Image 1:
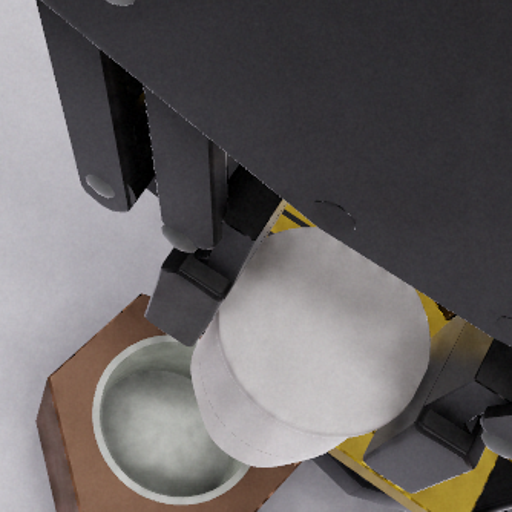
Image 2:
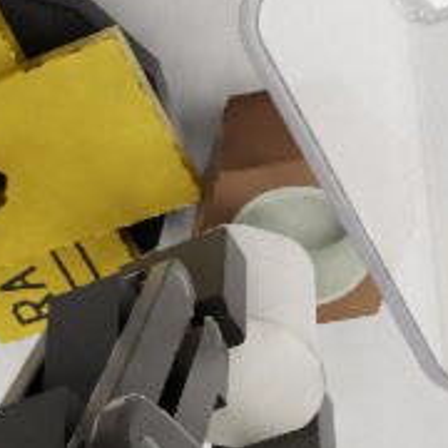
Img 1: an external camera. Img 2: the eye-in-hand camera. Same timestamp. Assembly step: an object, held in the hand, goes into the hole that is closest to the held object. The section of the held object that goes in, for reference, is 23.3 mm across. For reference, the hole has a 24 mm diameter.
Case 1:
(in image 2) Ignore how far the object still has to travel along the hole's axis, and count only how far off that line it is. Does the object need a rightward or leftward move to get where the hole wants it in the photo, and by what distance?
Rightward, 9.2 mm

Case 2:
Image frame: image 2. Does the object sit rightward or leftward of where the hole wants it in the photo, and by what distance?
Leftward, 9.2 mm

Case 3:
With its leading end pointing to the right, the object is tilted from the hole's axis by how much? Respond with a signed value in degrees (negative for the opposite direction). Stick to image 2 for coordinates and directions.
-1

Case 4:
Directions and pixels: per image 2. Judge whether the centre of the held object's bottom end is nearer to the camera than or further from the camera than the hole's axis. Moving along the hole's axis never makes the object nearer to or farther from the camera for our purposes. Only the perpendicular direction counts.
nearer

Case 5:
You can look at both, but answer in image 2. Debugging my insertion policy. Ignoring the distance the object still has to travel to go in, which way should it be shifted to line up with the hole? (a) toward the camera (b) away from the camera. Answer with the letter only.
b
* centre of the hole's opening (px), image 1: (177, 416)
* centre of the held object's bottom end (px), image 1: (270, 385)
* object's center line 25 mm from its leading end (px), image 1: (322, 328)
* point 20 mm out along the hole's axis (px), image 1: (204, 379)
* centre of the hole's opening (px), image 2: (300, 248)
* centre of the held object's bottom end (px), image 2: (243, 281)
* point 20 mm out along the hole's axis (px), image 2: (297, 319)
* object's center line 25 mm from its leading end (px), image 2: (238, 382)
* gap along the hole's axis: 16.4 mm
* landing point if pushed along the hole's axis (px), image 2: (248, 224)
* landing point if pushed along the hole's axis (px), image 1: (242, 415)
